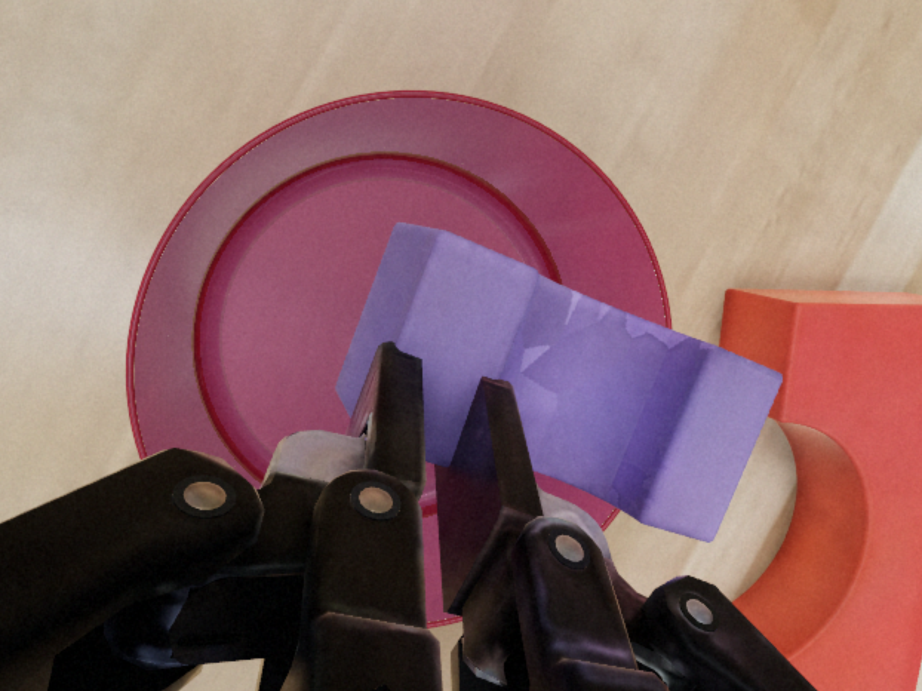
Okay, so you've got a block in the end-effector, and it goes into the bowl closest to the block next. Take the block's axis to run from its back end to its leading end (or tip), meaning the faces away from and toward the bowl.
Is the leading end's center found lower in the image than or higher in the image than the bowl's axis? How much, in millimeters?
2.7 mm higher
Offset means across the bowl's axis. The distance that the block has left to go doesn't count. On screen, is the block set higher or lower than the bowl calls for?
higher
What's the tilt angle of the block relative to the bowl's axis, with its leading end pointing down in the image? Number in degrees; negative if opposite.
0.4
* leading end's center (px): (523,364)
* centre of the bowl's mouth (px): (434,382)
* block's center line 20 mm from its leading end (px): (555,384)
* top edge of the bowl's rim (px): (423,95)
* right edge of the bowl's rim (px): (669,361)
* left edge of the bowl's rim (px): (134,410)
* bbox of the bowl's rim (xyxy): [135, 96, 668, 627]
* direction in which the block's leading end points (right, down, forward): [-0.35, -0.24, 0.90]
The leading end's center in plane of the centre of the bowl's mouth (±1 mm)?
yes
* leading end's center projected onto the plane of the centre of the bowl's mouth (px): (521,363)
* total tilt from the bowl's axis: 0.9 degrees
